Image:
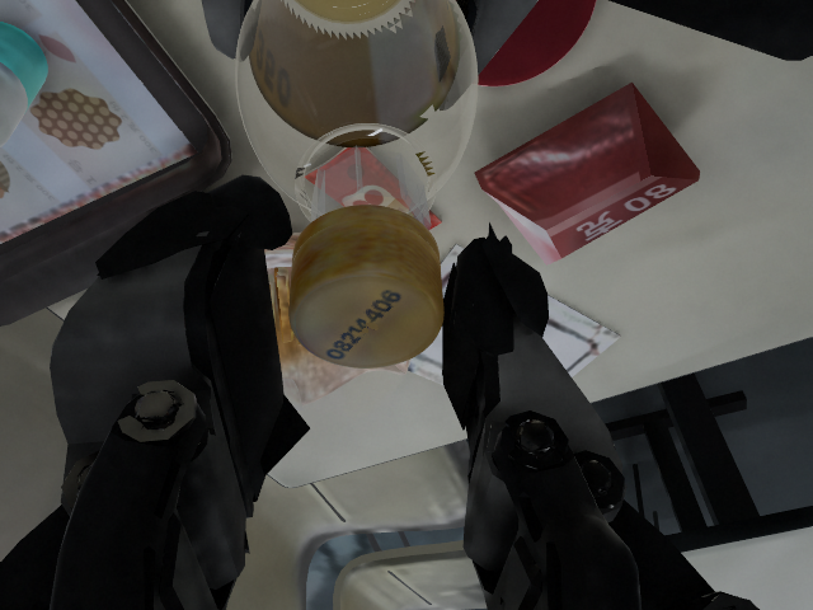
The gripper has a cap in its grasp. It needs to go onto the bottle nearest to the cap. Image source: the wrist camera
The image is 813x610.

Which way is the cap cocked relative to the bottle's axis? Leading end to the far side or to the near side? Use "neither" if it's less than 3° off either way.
neither
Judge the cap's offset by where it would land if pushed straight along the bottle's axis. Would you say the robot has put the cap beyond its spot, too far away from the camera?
Yes
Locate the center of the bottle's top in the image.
(371, 235)
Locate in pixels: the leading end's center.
(366, 260)
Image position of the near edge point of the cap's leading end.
(362, 202)
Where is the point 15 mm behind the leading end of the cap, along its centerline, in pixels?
(366, 316)
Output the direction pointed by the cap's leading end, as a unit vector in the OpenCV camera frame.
[-0.04, -0.74, 0.67]
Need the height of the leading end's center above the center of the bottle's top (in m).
0.0015 m
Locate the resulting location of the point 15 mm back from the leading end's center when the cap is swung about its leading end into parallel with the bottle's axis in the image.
(369, 314)
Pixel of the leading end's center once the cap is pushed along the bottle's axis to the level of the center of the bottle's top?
(366, 255)
